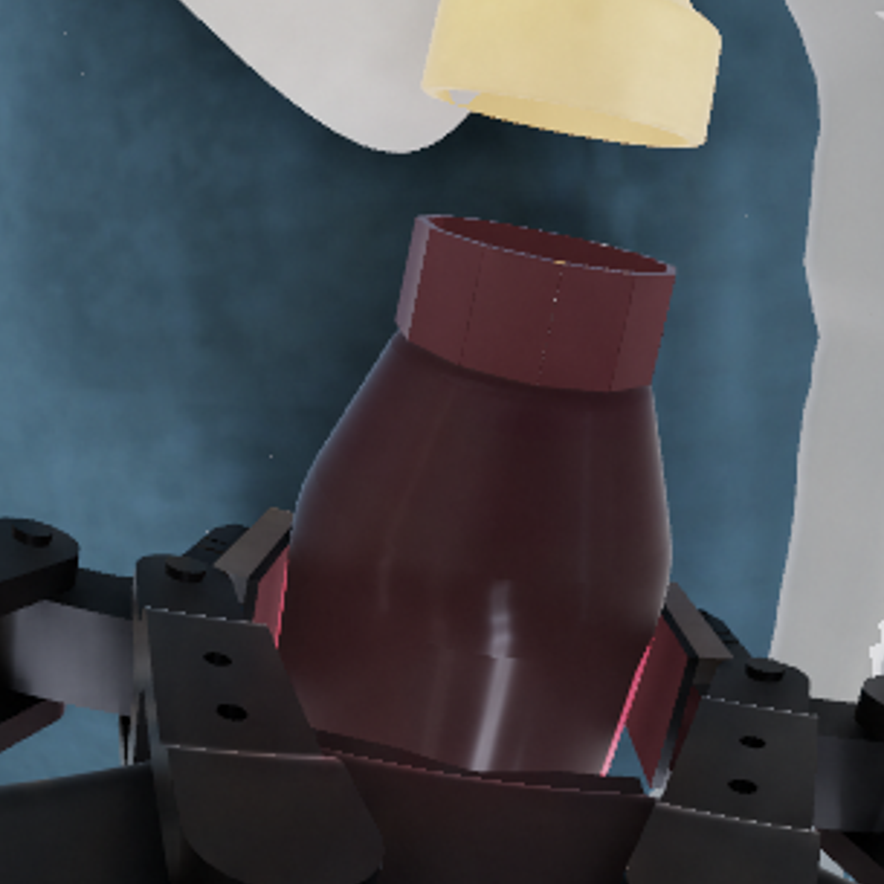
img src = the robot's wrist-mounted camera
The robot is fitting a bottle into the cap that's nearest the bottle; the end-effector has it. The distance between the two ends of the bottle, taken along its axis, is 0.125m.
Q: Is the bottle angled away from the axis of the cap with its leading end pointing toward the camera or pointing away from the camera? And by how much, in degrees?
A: toward, 3°
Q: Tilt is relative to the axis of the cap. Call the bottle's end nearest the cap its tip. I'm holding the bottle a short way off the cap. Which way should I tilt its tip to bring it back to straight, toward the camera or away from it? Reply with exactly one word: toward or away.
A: away
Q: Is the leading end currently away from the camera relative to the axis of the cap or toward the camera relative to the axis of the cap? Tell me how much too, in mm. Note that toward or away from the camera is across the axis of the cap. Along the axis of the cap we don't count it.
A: Unclear from this view: probably between 20 mm toward and 2 mm toward. A closer look or another angle would help.
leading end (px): (548, 243)
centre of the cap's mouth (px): (561, 120)
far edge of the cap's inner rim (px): (560, 131)
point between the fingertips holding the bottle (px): (462, 610)
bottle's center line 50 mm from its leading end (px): (478, 559)
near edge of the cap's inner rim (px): (563, 105)
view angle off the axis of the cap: 84°
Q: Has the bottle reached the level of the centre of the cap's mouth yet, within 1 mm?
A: no
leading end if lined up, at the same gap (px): (537, 239)
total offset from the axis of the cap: 8 mm
